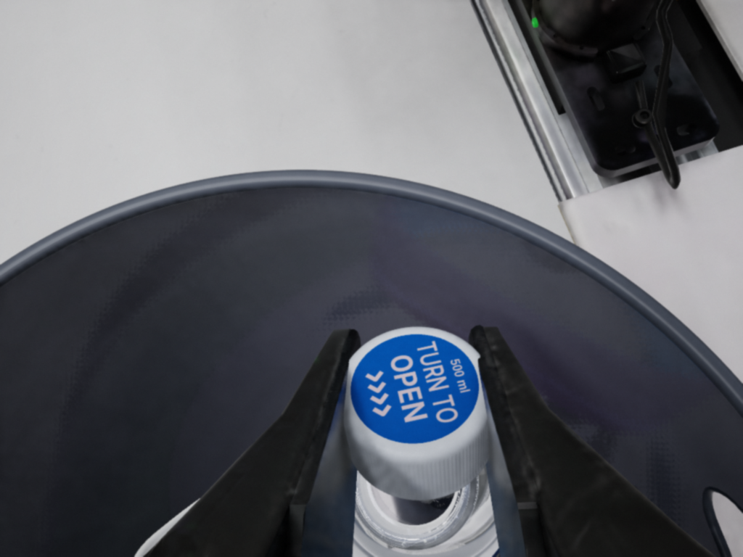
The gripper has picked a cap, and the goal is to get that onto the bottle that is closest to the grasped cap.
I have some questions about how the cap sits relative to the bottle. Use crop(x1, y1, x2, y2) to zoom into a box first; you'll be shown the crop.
crop(160, 187, 530, 557)
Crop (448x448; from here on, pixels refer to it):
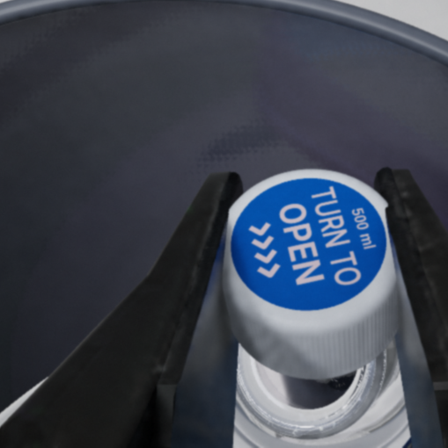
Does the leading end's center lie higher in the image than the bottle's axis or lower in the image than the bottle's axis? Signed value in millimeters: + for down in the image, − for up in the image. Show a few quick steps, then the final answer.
Leading end at x=314, y=292, bottle at x=300, y=358
Gap along the axis ≈ 10.4 mm
Pushed straight on, it lands at x=316, y=294
Its miss has a component of 63.6 px up in the image
Scale that way ≈ 5.64 px/mm
Offset = 63.6 / 5.64 = 11.3 mm
So: -11.3
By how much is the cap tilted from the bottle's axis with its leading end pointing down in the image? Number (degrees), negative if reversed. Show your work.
Leading end at x=314, y=292
10 mm back along its center line: x=310, y=261
If it were straight, that would be at x=311, y=289
The difference has a component of 28.5 px up in the image
At about 6.31 px/mm, that's 28.5 / 6.31 = 4.5 mm
Its back end leans asin(4.5 / 10) = 27° that way, so its leading end points down in the image
So: 27
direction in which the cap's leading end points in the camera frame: [0.12, 0.67, 0.73]
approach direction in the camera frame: [0.11, 0.27, 0.96]
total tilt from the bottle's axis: 27°
